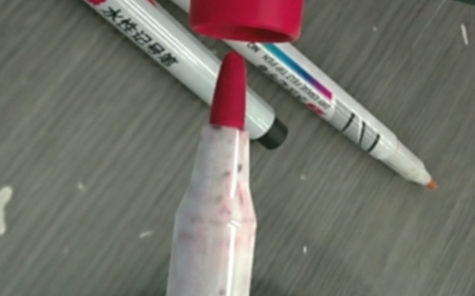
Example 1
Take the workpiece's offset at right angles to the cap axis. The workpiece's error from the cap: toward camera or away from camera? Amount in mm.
Toward camera, 1.9 mm.

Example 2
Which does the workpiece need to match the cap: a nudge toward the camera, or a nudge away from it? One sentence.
It needs a nudge away from the camera.

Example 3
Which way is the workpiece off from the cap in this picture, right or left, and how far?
Left, 0.7 mm

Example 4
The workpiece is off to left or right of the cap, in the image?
Left

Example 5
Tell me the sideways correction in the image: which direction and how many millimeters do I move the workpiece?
Right, 0.7 mm
